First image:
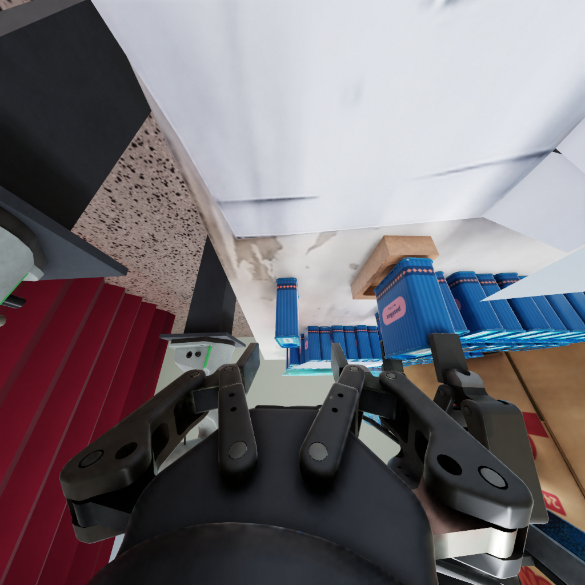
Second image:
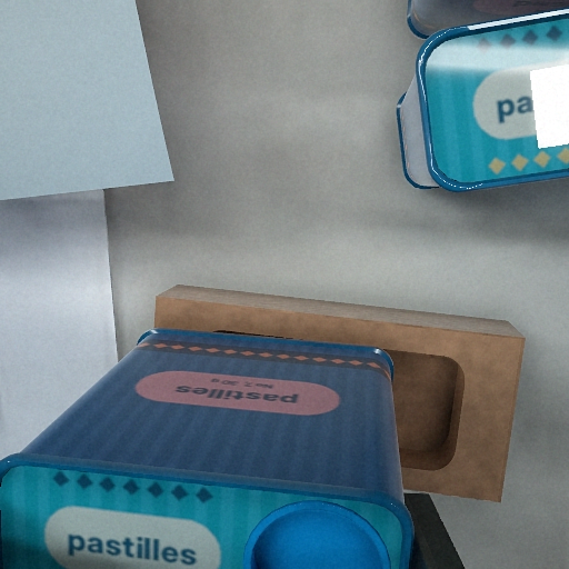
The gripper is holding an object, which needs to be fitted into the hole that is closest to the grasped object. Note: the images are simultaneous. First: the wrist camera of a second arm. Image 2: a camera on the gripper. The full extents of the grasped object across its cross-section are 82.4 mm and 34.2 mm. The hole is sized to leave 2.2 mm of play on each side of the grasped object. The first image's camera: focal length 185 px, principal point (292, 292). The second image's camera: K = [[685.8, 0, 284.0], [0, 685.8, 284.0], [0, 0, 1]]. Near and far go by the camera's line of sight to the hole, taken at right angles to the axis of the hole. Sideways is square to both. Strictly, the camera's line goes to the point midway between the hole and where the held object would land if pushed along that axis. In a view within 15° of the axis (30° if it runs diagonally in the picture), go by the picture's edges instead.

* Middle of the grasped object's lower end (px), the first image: (398, 277)
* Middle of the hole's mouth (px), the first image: (387, 282)
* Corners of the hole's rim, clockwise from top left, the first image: (389, 263), (422, 263), (385, 295), (361, 295)
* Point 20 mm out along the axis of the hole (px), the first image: (390, 295)
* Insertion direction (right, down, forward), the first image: [-0.02, -0.90, 0.44]
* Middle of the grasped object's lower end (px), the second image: (262, 386)
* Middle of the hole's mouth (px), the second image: (325, 400)
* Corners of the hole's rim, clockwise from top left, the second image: (199, 327), (468, 358), (452, 473), (191, 439)
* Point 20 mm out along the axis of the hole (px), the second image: (321, 421)
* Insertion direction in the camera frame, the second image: [0.11, -0.14, 0.98]
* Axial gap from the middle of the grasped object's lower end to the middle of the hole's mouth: 4.5 mm
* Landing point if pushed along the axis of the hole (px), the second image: (264, 382)
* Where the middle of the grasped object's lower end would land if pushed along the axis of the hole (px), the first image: (397, 274)

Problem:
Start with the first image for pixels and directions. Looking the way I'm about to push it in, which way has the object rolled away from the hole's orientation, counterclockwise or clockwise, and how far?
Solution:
Counterclockwise, 2°.

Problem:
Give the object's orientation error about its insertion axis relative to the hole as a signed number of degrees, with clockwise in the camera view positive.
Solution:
-2°

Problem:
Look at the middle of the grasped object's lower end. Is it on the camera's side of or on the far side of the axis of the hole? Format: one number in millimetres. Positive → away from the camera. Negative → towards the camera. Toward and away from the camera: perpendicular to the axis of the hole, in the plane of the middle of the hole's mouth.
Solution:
-15.0

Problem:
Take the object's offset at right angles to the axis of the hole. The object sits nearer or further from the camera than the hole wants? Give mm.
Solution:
Nearer, 15.0 mm.

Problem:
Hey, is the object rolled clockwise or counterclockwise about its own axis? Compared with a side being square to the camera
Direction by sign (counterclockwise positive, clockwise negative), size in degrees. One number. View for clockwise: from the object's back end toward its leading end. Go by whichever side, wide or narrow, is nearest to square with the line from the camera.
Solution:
-33

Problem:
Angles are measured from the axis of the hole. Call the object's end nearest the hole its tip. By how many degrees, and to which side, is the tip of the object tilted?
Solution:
3° to the right

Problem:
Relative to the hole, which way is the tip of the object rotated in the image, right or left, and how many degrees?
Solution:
Right, 3 degrees
